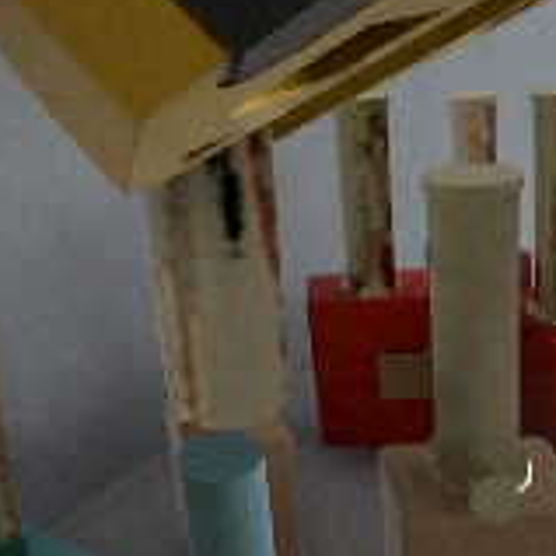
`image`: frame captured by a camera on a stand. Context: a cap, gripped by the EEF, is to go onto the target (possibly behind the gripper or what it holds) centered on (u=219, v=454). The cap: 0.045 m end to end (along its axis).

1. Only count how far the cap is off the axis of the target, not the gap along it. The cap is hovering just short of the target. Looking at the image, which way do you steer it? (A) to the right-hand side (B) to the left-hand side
B
